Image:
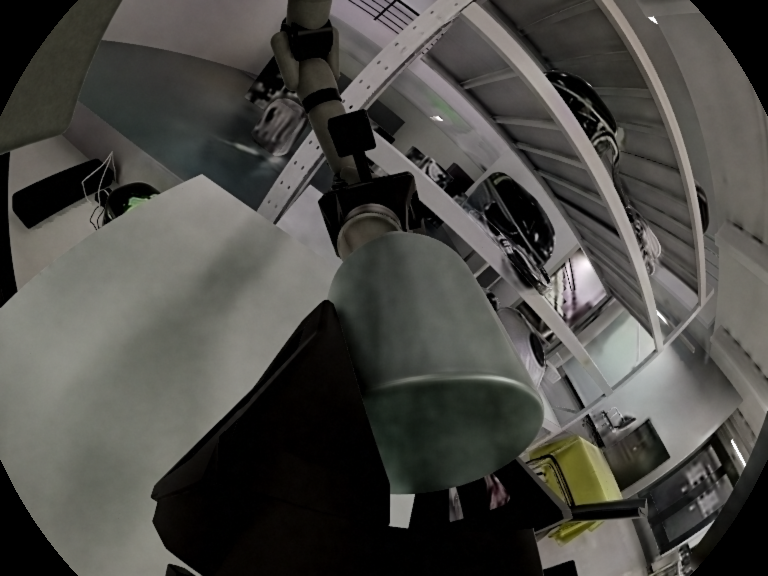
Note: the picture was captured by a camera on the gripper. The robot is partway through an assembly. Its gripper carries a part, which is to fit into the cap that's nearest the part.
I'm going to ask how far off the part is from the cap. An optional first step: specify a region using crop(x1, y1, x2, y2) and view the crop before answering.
crop(160, 166, 570, 576)
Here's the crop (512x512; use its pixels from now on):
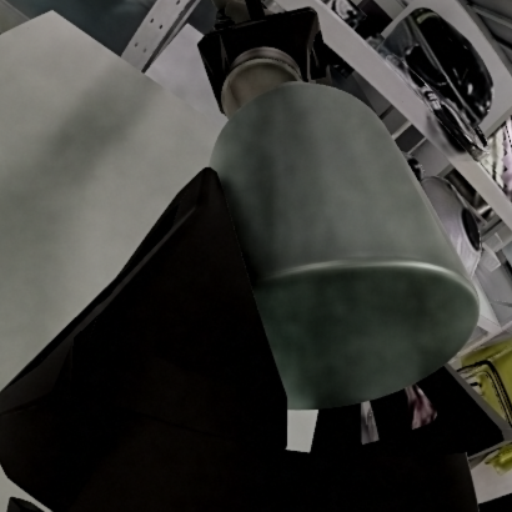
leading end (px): (295, 121)
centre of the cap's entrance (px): (263, 99)
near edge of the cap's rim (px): (261, 61)
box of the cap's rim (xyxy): [224, 62, 302, 133]
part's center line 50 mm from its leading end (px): (304, 179)
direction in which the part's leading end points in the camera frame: [-0.03, -0.51, 0.86]
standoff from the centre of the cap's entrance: 40 mm
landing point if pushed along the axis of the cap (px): (291, 91)
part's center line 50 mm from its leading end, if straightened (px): (302, 180)
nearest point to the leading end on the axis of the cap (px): (261, 130)
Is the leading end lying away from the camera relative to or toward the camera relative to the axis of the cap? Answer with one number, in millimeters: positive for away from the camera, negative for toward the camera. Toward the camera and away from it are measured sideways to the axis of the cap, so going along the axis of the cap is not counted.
-5
